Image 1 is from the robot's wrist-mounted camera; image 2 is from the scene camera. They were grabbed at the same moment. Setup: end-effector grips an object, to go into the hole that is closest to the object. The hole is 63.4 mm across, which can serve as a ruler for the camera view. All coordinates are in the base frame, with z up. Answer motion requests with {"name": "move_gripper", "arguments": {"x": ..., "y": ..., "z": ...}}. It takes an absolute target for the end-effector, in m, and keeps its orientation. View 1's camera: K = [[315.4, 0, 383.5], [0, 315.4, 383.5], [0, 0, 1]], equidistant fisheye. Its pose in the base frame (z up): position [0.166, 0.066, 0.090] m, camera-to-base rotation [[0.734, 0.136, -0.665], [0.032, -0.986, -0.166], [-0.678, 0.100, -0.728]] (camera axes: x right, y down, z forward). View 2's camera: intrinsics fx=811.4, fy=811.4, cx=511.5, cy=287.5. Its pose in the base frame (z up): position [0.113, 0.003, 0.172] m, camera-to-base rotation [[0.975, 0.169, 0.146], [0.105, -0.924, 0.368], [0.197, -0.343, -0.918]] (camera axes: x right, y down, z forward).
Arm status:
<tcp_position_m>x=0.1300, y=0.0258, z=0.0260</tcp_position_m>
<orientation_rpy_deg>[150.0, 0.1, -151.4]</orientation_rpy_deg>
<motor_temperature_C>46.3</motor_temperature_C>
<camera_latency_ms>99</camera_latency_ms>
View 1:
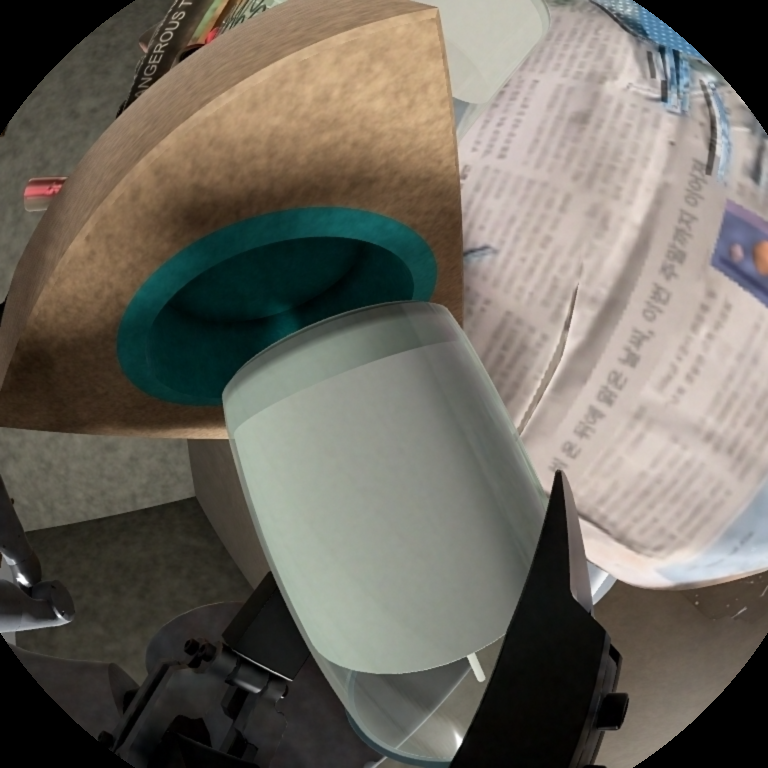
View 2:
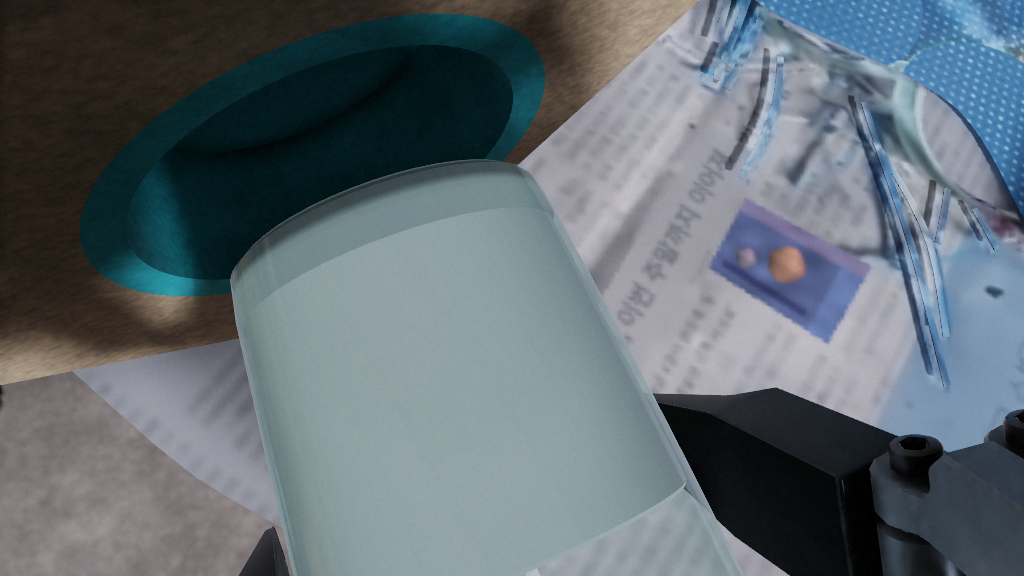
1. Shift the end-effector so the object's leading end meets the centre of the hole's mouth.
{"name": "move_gripper", "arguments": {"x": 0.1207, "y": 0.0297, "z": 0.0338}}
